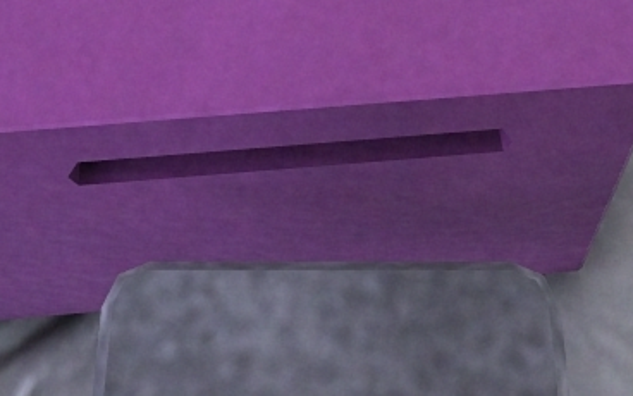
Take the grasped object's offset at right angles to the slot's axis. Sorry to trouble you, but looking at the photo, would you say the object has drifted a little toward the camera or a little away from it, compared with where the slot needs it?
away
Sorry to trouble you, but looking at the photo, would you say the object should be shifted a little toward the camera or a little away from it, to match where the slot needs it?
toward
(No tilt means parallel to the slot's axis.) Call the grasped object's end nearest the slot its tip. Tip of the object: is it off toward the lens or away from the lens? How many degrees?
Toward the lens, 3°
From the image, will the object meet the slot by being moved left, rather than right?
Yes
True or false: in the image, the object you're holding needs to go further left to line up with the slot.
True
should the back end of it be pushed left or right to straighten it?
right
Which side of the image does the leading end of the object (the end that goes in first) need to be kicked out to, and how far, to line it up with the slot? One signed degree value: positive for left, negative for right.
5°
